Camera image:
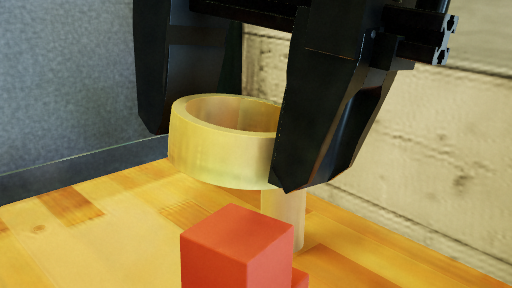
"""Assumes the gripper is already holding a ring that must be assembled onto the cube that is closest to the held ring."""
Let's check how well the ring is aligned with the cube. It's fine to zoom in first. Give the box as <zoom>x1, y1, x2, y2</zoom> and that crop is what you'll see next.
<zoom>100, 48, 340, 288</zoom>
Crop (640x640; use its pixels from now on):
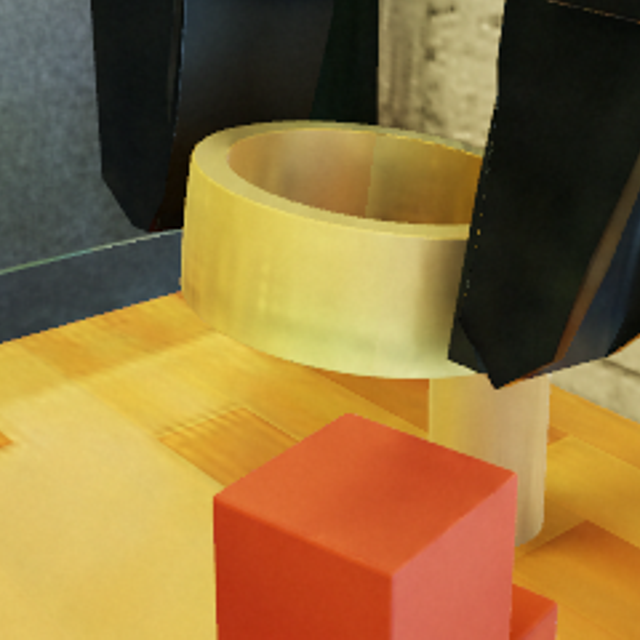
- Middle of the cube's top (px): (367, 481)
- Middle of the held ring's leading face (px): (365, 298)
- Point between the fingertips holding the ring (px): (364, 283)
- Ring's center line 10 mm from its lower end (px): (376, 214)
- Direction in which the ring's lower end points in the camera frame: [-0.14, 0.93, 0.33]
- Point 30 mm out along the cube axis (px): (367, 269)
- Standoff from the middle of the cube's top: 32.3 mm
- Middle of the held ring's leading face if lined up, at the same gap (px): (366, 252)
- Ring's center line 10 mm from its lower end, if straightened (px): (364, 214)
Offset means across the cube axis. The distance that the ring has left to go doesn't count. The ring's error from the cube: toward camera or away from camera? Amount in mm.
Toward camera, 14.4 mm.
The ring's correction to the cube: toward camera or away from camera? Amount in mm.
Away from camera, 14.4 mm.
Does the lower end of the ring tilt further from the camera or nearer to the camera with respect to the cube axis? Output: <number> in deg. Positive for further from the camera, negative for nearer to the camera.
-1.2
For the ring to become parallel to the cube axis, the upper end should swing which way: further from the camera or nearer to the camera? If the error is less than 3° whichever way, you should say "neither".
neither
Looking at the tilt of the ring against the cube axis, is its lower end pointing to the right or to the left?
Left
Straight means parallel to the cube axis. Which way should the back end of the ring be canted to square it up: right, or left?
It should be canted left.
